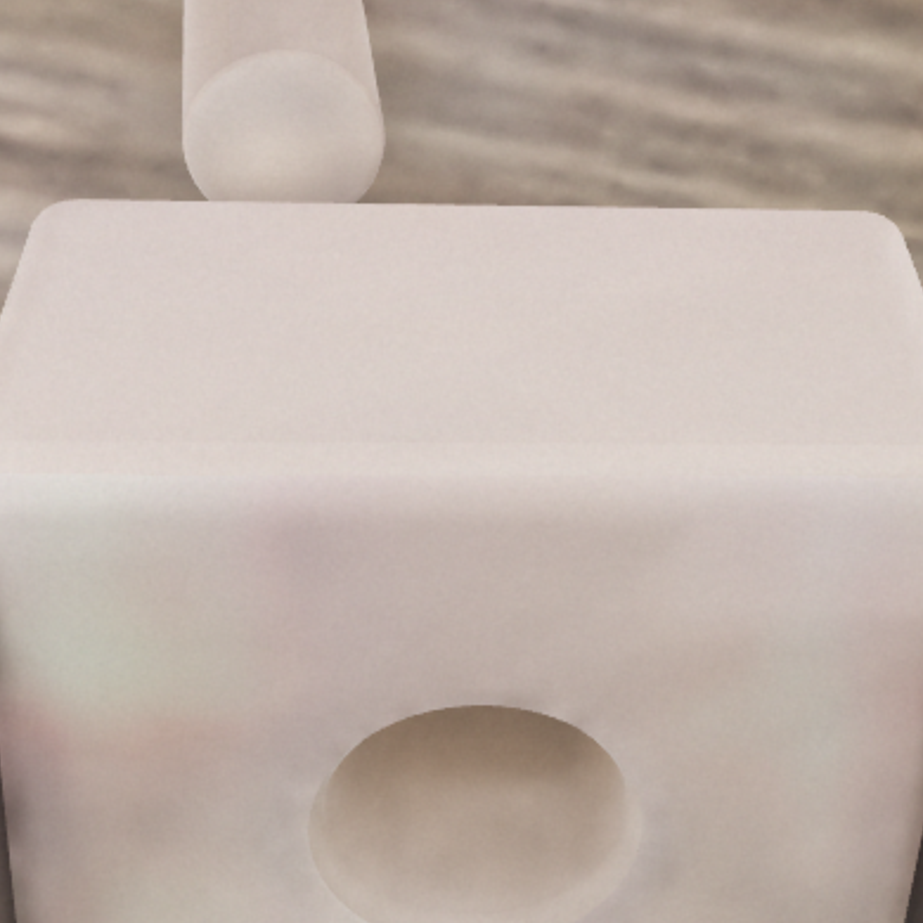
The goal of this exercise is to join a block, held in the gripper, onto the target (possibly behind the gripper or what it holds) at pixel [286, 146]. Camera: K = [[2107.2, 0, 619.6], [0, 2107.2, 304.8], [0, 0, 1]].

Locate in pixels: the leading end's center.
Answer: (468,537)
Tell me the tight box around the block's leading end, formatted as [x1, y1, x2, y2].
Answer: [26, 195, 908, 819]
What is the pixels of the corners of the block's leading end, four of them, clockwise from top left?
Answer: (26,195), (908,208), (822,811), (90,819)
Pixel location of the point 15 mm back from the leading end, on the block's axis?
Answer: (472,827)
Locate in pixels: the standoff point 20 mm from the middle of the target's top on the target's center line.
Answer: (305,406)
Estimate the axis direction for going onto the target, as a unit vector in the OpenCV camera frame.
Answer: [-0.17, -0.52, 0.84]
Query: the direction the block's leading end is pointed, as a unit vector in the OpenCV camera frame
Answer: [-0.07, -0.52, 0.85]
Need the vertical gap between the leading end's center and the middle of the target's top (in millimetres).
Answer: 19.4 mm
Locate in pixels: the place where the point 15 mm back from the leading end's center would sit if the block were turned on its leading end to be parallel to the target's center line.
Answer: (519,827)
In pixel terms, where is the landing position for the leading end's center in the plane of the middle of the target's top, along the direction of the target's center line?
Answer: (422,275)
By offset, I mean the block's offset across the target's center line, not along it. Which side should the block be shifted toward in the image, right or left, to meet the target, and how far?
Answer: Left, 5.2 mm
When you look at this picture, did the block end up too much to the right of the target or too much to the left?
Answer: right
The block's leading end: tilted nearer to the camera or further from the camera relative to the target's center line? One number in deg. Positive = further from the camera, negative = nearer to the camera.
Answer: 0.9
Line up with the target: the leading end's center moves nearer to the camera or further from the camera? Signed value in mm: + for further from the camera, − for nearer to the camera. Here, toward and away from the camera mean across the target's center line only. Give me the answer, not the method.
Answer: -7.3
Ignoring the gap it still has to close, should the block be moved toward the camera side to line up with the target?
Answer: Yes
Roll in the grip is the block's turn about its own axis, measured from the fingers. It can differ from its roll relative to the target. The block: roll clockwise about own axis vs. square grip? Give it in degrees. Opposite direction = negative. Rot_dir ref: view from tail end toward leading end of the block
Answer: -1.4
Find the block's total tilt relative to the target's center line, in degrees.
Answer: 5.6°
